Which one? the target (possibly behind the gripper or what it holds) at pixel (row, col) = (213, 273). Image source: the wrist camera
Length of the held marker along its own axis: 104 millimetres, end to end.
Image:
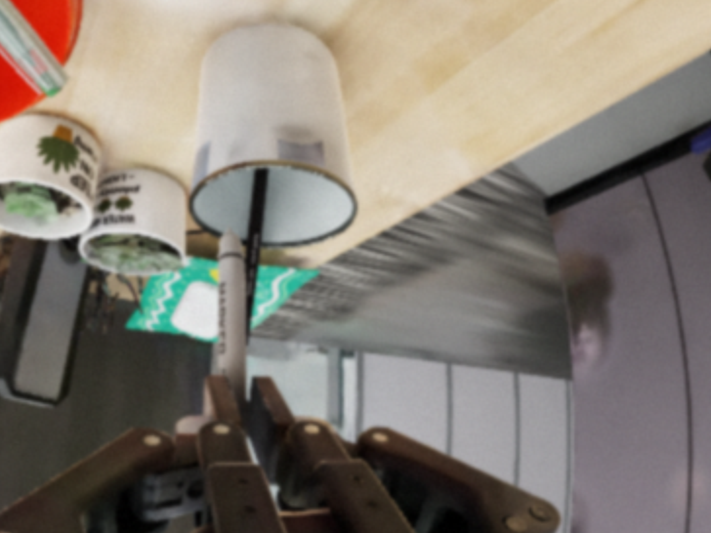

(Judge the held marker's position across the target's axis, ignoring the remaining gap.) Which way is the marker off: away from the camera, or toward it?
toward
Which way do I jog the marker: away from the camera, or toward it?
away
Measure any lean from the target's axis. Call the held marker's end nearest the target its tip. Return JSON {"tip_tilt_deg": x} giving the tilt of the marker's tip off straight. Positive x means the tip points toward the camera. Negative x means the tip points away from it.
{"tip_tilt_deg": -8.6}
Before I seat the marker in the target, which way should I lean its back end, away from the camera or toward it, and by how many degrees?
Away from the camera, by 8.6 degrees.
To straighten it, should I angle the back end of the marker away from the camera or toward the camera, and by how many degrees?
Away from the camera, 8.6 degrees
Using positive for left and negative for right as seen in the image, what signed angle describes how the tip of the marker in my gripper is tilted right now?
4.2°
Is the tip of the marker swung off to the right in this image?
No.
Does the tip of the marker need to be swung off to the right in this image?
Yes.
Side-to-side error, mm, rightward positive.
-18.8 mm
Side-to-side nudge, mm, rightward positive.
18.8 mm
